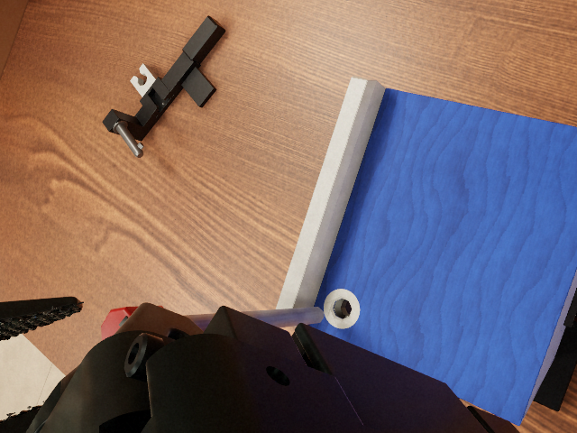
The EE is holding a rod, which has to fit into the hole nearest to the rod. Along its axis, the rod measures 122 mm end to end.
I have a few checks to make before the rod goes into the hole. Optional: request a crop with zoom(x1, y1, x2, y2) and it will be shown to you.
zoom(270, 270, 370, 370)
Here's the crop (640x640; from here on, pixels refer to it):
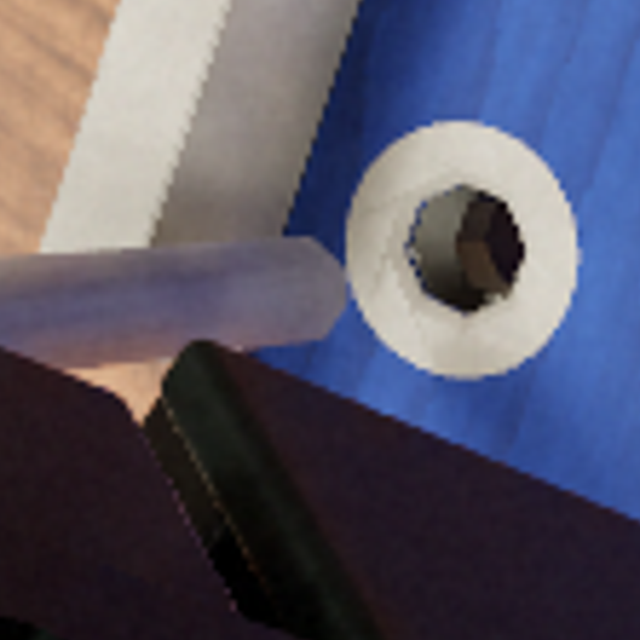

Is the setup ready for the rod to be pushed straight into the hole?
No. Move the rod 1.4 mm up in the image and 6.0 mm toward the camera. Then slide it straight in.

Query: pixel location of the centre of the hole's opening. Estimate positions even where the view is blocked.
(459, 249)

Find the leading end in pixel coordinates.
(328, 287)

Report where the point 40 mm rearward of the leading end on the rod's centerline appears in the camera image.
(46, 314)

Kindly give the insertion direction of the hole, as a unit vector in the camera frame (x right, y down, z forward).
[0.49, 0.10, 0.87]

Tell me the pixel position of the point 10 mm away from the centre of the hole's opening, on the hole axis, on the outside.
(401, 256)

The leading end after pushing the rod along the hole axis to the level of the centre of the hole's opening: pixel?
(387, 279)

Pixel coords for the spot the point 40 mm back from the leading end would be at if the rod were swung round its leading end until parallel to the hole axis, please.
(38, 327)
